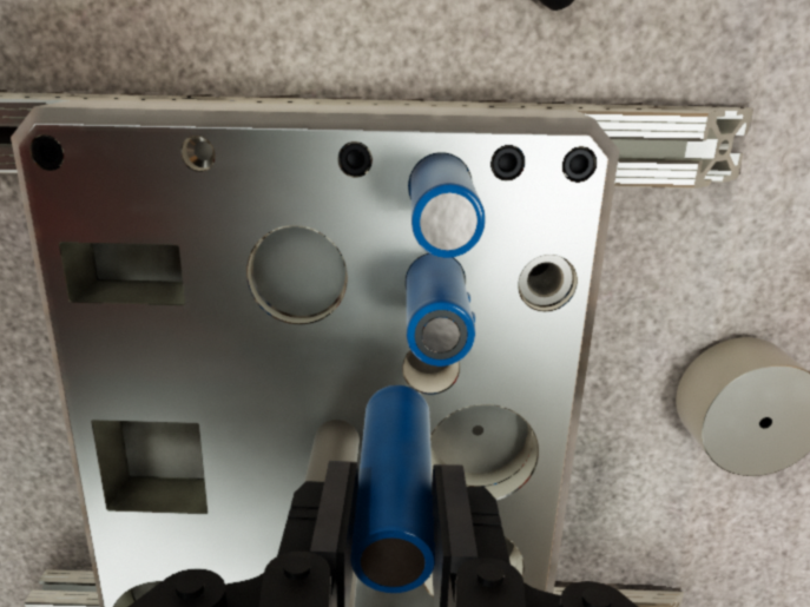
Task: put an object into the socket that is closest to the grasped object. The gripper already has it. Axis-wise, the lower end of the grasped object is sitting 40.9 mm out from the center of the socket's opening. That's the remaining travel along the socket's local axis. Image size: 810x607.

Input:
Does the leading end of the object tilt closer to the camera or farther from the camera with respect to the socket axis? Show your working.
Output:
If it were straight, the object would be seen about 26° from end-on
It's seen about 31° from end-on
Its back end leans 31 - 26 = 5° farther from the camera, so its leading end points closer to the camera
Final answer: Closer
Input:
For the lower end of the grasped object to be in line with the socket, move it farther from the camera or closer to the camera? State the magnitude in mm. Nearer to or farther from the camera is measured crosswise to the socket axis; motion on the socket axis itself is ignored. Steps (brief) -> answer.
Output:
Leading end at (397, 411), socket at (431, 368)
Gap along the axis ≈ 40.9 mm
Pushed straight in, it lands at (398, 357)
Its miss has a component of 11.8 px closer to the camera
Scale that way ≈ 2.77 px/mm
Offset = 11.8 / 2.77 = 4.3 mm
Final answer: 4.3 mm farther
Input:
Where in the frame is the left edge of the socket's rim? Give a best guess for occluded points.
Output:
(403, 369)
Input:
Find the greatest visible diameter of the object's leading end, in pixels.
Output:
64
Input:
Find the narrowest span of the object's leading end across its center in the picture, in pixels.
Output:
54
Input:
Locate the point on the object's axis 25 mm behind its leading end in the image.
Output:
(395, 461)
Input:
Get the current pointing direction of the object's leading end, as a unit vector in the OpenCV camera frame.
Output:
[0.04, -0.51, 0.86]
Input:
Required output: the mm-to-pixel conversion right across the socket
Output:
3.0
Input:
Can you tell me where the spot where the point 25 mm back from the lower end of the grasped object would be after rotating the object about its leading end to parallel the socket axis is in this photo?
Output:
(396, 454)
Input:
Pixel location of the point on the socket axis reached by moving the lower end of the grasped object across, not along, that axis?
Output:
(435, 423)
